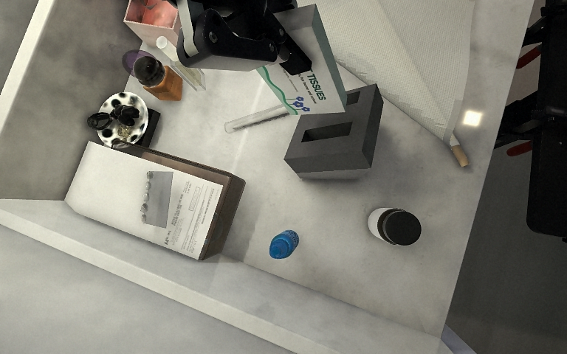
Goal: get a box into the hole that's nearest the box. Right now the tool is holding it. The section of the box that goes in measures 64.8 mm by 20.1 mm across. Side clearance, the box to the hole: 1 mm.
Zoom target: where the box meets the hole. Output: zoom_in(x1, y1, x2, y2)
zoom_in(280, 30, 420, 170)
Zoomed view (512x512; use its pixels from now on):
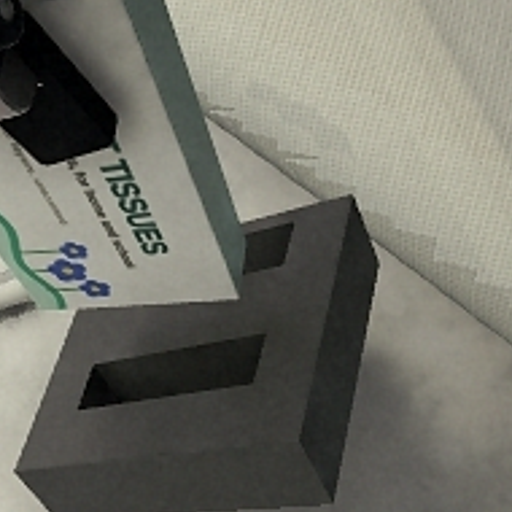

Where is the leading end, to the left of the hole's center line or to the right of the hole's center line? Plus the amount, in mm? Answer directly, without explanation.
8.8 mm right

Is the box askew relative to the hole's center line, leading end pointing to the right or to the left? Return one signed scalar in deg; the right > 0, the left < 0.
-1

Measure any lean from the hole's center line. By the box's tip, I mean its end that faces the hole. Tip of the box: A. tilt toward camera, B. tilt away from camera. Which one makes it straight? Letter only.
A

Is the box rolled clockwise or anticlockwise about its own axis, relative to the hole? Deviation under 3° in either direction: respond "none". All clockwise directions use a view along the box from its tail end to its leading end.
none
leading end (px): (139, 277)
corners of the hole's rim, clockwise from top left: (93, 364), (266, 332), (253, 384), (76, 410)
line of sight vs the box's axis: 35°
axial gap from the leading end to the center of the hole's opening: 36.9 mm
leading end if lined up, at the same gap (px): (117, 295)
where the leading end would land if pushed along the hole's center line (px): (188, 356)
